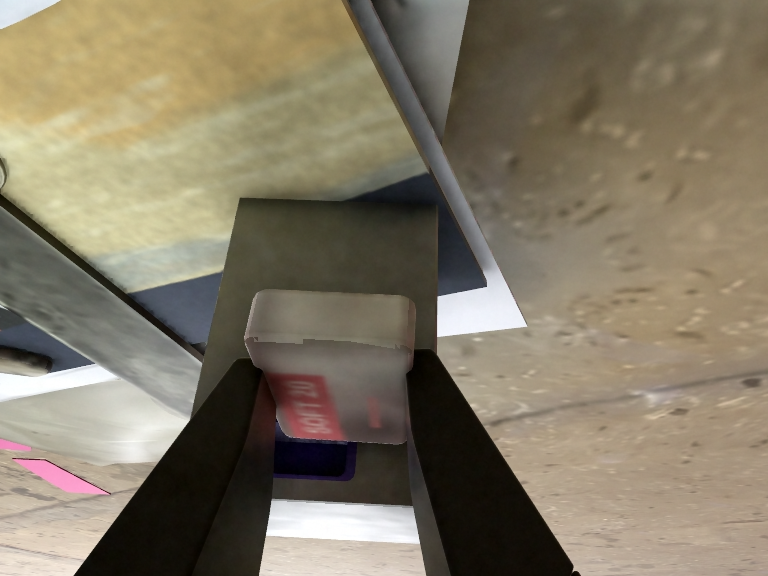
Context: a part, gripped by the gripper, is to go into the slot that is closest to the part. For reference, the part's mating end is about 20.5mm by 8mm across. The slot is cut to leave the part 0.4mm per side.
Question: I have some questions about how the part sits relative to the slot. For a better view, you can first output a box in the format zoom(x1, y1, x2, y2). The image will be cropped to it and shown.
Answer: zoom(130, 100, 540, 510)
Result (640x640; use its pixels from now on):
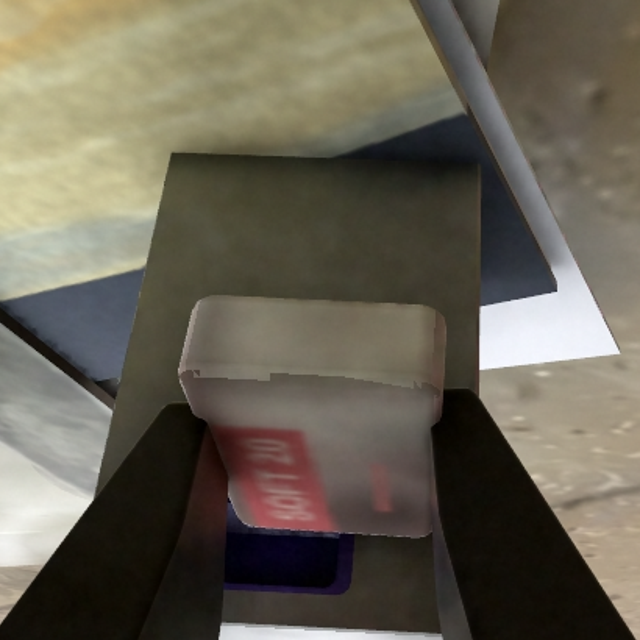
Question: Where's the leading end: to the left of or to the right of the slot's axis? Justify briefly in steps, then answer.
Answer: Leading end at x=340, y=499, slot at x=240, y=542
Gap along the axis ≈ 6.9 mm
Pushed straight in, it lands at x=343, y=521
Its miss has a component of 104.9 px to the right
Scale that way ≈ 9.26 px/mm
Offset = 104.9 / 9.26 = 11.3 mm
So: right
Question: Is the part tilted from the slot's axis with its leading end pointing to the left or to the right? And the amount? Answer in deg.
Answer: 0°
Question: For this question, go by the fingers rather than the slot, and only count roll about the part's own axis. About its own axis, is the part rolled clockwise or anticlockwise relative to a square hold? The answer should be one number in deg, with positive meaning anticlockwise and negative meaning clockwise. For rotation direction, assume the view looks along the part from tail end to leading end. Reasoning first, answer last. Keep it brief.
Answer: Across its leading end, its midline runs from x=245, y=493 to x=436, y=505
Square in the fingers, that would run from x=244, y=503 to x=436, y=494
So it's rolled about 7° clockwise
So: -7
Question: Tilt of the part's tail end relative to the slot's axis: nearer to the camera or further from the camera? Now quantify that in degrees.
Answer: further, 3°
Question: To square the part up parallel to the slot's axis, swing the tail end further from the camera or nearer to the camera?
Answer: nearer
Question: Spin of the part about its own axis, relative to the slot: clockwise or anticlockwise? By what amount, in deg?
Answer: clockwise, 1°
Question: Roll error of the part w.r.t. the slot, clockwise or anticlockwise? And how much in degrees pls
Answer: clockwise, 1°
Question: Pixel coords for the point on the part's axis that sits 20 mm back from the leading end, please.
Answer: x=324, y=407
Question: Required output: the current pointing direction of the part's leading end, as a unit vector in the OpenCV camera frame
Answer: [0.02, 0.57, 0.82]
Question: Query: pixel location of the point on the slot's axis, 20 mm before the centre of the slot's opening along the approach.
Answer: x=210, y=472
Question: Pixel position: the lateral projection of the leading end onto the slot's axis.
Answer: x=231, y=521
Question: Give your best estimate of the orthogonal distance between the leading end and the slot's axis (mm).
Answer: 11.4 mm
